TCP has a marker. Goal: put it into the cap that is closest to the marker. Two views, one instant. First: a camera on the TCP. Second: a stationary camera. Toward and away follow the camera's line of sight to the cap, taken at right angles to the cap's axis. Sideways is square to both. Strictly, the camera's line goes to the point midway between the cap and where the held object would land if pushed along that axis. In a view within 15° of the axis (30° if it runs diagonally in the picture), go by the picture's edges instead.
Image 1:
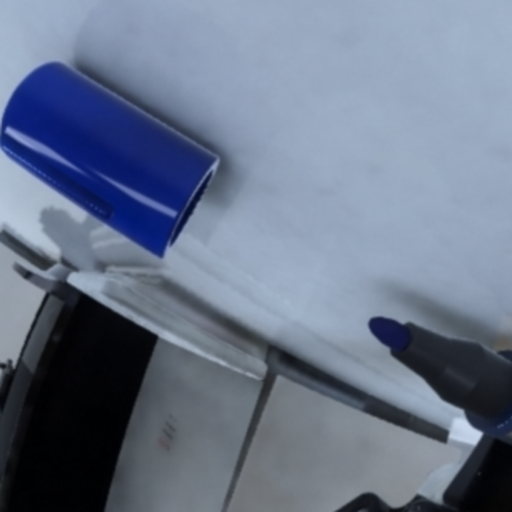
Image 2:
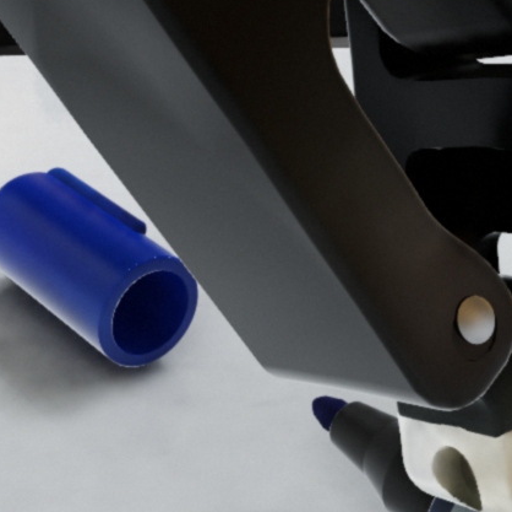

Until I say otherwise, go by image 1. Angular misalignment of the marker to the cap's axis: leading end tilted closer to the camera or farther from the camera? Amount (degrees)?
0°
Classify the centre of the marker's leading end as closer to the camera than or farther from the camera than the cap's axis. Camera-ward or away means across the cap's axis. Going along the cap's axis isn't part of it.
Closer
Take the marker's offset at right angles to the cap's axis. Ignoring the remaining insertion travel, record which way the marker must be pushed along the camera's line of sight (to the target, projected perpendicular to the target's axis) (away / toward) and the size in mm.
Away, 3 mm
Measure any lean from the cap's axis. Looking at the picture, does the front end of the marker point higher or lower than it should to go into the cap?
higher
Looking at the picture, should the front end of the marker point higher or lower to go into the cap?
lower
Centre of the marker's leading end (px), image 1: [369, 320]
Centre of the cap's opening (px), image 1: [190, 208]
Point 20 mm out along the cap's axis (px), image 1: [297, 270]
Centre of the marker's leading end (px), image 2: [314, 401]
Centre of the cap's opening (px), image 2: [150, 312]
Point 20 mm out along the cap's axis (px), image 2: [235, 375]
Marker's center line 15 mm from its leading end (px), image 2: [389, 451]
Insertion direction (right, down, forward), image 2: [-0.62, -0.44, 0.64]
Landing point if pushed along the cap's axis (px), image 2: [165, 293]
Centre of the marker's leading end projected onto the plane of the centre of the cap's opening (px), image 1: [183, 217]
